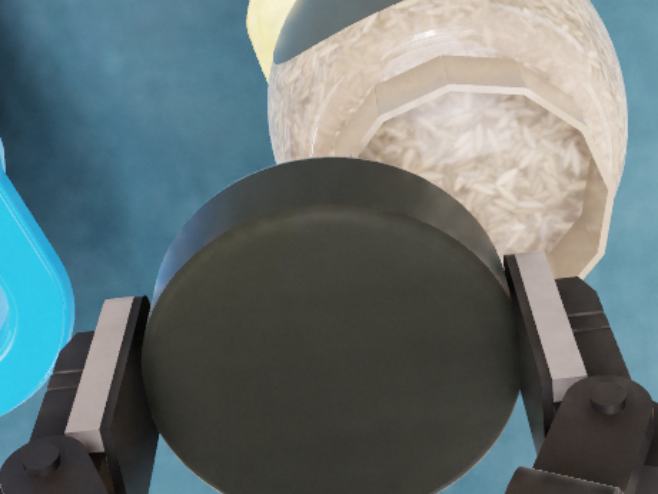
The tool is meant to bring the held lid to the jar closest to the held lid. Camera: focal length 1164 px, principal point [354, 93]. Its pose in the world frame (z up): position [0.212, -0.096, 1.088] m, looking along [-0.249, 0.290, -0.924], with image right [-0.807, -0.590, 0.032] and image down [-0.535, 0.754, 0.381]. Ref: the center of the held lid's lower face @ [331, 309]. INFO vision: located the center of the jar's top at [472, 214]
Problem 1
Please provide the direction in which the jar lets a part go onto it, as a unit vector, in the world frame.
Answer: [0.00, 0.00, -1.00]

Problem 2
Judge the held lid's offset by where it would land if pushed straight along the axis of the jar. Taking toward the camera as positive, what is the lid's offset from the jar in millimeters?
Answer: -2.1 mm

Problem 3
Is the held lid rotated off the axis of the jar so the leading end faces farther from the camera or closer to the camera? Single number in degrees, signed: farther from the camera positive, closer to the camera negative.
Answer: -1

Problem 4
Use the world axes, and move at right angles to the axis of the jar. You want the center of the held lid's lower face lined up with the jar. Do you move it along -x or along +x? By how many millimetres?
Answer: -x, 19.2 mm

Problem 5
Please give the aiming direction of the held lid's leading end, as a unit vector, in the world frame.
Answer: [0.02, -0.02, -1.00]

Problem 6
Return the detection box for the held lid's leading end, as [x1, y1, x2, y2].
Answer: [155, 153, 504, 448]

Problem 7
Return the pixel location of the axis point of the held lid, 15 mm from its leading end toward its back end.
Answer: [333, 361]

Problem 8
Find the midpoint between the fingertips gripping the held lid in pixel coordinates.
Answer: [331, 323]

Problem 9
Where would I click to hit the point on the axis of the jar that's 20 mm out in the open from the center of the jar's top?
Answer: [486, 267]

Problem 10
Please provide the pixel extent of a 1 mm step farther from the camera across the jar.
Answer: 4.5

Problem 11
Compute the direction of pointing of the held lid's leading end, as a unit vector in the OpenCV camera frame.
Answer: [-0.03, -0.40, 0.91]

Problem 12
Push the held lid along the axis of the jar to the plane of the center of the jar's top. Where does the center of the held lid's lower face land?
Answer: [330, 243]

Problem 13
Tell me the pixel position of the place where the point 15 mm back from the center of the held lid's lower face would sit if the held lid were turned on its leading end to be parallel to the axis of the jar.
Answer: [332, 359]

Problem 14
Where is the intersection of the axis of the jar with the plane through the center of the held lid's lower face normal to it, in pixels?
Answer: [489, 278]
